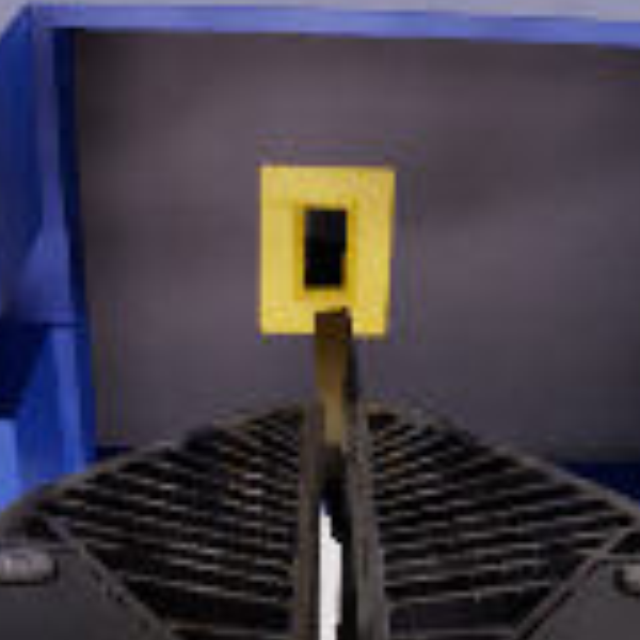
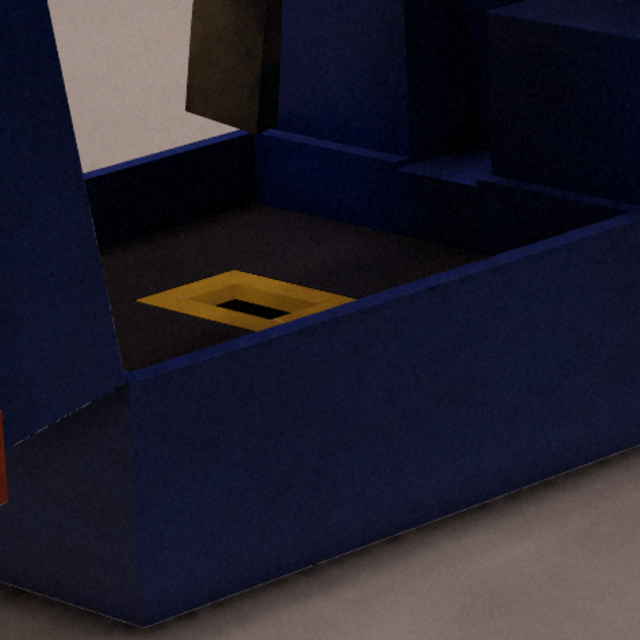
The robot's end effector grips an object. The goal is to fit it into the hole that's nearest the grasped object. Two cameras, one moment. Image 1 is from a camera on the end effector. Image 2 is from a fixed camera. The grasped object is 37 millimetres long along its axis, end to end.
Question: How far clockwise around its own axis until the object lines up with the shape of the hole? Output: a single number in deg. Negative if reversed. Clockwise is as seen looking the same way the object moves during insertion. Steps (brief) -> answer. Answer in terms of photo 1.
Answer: Across its leading end, its midline runs from (319, 354) to (355, 350)
Matched to the hole, that would run from (318, 351) to (355, 352)
So it's rolled about 9° counterclockwise
So: 9
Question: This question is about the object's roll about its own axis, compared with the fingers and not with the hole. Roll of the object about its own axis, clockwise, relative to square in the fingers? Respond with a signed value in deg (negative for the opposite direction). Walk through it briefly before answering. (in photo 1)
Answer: Across its leading end, its midline runs from (319, 354) to (355, 350)
Square in the fingers, that would run from (318, 351) to (355, 352)
So it's rolled about 9° counterclockwise
So: -9
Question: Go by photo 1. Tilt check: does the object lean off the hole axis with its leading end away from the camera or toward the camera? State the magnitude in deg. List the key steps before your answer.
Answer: If it were straight, the object would be seen about 33° from end-on
It's seen about 24° from end-on
Its tail end leans 33 - 24 = 9° toward the camera, so its leading end points away from the camera
So: 9° away
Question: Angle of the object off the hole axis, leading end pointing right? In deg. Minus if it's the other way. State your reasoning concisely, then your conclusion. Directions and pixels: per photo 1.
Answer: Leading end at (337, 352)
30 mm back along its center line: (336, 472)
If it were straight, that would be at (333, 512)
The difference has a component of 2.0 px right
At about 9.97 px/mm, that's 2.0 / 9.97 = 0.2 mm
Its tail end leans asin(0.2 / 30) = 0° that way
So: 0
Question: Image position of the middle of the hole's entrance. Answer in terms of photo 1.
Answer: (325, 253)
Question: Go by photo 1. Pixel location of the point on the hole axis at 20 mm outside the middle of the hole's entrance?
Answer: (321, 330)
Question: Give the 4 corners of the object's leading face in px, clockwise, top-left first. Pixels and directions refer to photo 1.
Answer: (313, 310), (349, 306), (360, 392), (324, 396)
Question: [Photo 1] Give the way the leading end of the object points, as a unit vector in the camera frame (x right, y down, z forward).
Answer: [0.03, -0.27, 0.96]
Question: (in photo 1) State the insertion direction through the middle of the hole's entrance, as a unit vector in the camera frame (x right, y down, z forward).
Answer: [0.04, -0.42, 0.91]
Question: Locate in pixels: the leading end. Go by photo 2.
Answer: (231, 118)
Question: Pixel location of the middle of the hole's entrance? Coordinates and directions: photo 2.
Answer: (252, 301)
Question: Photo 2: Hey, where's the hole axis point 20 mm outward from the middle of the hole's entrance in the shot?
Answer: (244, 150)
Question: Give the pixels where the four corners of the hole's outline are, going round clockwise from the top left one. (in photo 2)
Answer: (191, 298), (235, 285), (313, 304), (270, 318)
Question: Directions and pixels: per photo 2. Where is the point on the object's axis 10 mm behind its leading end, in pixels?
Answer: (235, 44)
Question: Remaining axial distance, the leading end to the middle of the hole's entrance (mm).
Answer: 24.5 mm
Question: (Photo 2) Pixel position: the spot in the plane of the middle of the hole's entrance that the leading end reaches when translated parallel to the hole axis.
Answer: (240, 304)
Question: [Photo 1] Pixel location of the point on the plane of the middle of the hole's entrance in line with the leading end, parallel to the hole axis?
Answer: (339, 255)
